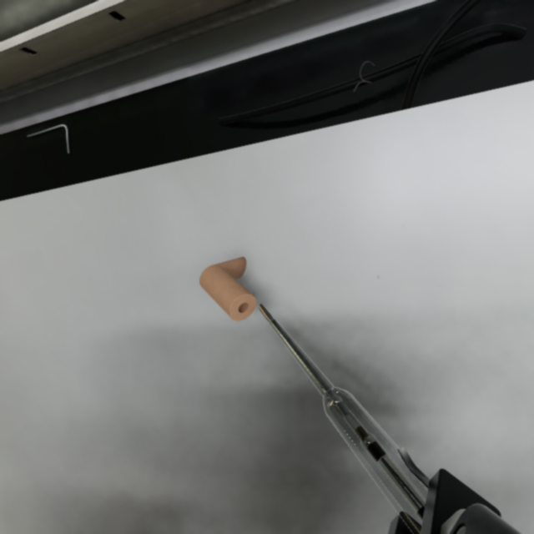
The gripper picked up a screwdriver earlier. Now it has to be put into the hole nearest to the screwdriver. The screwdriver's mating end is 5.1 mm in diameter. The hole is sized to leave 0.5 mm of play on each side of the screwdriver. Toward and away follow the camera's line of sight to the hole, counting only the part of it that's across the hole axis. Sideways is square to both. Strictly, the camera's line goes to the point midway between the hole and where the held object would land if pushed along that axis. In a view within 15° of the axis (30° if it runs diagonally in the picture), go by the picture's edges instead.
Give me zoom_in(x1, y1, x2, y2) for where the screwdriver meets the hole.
zoom_in(230, 260, 330, 360)
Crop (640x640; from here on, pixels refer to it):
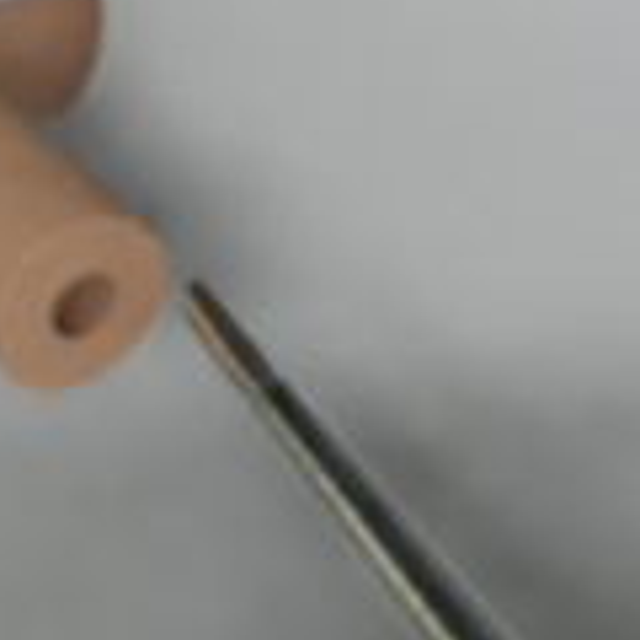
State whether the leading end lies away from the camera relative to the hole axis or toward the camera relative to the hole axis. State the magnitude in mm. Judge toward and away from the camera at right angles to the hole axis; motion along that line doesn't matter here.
5.4 mm away
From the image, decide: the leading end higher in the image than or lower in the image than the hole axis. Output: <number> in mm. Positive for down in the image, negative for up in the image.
-6.8
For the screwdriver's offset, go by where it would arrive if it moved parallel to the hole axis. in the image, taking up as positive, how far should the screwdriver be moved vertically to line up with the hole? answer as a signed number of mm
-6.8 mm
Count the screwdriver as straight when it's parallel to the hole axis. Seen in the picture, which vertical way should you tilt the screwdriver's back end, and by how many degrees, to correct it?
Up, 7°
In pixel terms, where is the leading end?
(187, 291)
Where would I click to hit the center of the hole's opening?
(83, 306)
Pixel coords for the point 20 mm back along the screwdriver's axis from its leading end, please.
(315, 451)
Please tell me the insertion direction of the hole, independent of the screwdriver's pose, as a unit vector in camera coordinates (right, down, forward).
[-0.57, -0.45, 0.68]
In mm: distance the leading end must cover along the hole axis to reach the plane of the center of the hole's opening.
2.5 mm
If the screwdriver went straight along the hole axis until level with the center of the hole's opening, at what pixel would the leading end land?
(170, 276)
